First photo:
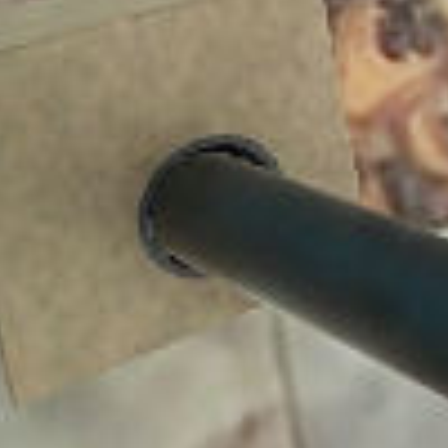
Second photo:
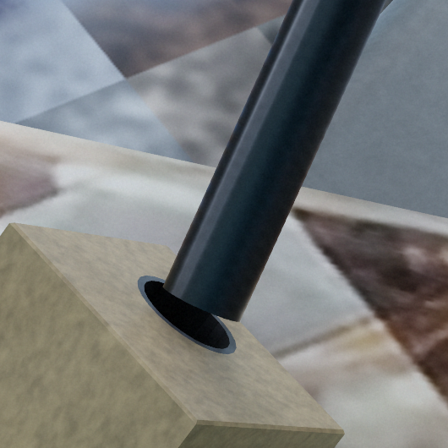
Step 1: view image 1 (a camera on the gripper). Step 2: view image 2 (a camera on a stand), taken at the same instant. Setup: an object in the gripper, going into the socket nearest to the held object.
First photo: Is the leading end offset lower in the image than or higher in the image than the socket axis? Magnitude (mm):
higher, 2.7 mm
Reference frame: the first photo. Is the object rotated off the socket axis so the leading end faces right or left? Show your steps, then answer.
Leading end at [200, 204]
50 mm back along its center line: [387, 287]
If it were straight, that would be at [292, 316]
The difference has a component of 103.9 px right
At about 7.43 px/mm, that's 103.9 / 7.43 = 14.0 mm
Its back end leans asin(14.0 / 50) = 16° that way, so its leading end points left
Final answer: left
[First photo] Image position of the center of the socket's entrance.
[214, 207]
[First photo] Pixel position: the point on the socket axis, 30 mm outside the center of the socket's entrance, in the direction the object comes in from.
[263, 265]
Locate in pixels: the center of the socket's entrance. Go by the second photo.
[187, 314]
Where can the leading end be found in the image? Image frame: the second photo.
[201, 303]
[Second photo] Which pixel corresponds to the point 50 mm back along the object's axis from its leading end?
[301, 83]
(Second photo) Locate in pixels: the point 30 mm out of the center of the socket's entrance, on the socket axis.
[270, 203]
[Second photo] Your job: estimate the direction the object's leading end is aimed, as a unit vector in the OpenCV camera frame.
[-0.41, 0.91, 0.07]
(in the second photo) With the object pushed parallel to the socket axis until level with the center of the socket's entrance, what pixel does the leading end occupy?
[187, 322]
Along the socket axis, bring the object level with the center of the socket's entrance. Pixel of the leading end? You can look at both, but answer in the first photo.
[193, 195]
